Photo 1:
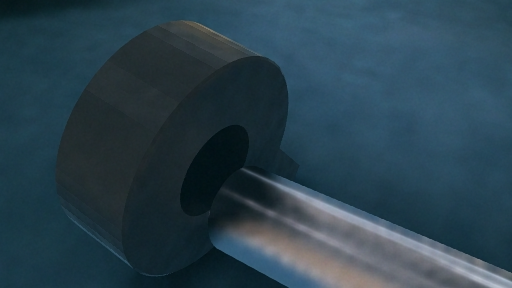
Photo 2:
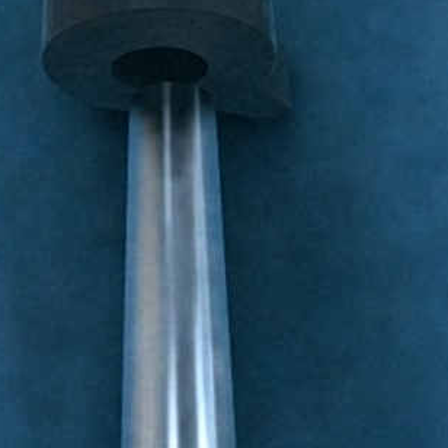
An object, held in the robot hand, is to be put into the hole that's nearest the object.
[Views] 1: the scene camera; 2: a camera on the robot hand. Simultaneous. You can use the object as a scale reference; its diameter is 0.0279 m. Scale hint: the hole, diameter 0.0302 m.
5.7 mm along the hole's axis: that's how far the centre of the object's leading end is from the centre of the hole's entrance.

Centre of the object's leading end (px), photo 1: [239, 208]
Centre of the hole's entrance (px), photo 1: [216, 171]
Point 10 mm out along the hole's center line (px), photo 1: [242, 187]
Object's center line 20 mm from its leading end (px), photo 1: [290, 232]
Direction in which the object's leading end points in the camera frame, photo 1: [-0.76, -0.30, 0.58]
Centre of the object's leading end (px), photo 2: [172, 106]
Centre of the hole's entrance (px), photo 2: [159, 69]
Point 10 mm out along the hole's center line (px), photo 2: [160, 99]
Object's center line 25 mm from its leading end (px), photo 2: [173, 173]
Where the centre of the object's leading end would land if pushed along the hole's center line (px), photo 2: [171, 90]
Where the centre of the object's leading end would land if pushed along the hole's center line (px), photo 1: [225, 199]
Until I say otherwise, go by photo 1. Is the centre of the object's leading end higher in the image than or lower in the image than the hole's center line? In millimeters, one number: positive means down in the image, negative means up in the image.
5.6
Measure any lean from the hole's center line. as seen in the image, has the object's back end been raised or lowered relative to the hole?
it's been raised.
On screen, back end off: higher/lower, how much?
Higher, 6°
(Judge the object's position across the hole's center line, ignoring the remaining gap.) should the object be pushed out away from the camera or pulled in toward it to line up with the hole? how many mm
pulled in toward the camera, 15.5 mm
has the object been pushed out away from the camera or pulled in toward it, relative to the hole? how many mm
pushed out away from the camera, 15.5 mm
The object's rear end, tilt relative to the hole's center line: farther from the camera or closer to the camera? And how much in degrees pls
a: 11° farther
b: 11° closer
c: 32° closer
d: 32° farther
b
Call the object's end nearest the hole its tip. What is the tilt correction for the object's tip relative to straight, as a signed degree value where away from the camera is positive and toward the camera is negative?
-11°
